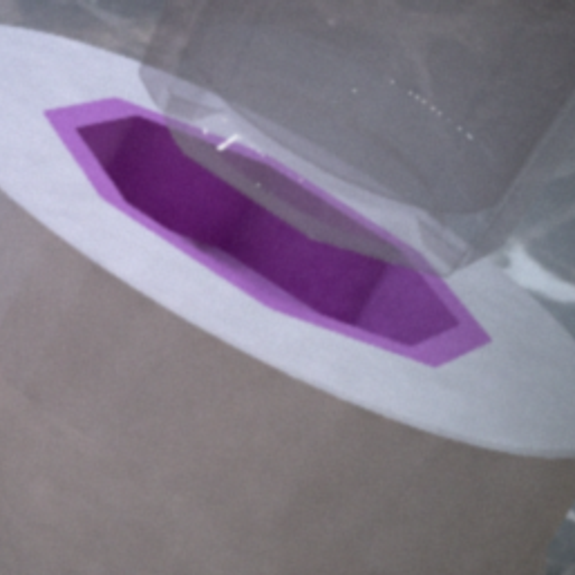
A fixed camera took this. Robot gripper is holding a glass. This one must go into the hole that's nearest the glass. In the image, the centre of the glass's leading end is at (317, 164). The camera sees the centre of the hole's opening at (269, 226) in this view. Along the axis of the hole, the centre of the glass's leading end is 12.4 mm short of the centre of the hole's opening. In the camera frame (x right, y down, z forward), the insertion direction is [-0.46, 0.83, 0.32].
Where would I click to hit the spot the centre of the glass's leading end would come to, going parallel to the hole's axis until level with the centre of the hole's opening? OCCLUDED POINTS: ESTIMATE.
(282, 228)

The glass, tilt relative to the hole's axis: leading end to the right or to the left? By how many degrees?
1° right

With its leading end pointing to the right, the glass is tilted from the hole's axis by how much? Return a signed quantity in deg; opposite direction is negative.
1

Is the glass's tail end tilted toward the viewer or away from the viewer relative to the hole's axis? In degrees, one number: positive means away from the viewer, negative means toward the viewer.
-5

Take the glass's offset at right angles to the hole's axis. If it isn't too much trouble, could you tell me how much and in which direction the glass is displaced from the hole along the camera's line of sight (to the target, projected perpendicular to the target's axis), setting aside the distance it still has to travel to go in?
3 mm away from the camera

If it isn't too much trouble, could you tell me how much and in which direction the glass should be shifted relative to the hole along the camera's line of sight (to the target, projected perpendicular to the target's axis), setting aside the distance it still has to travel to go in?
3 mm toward the camera
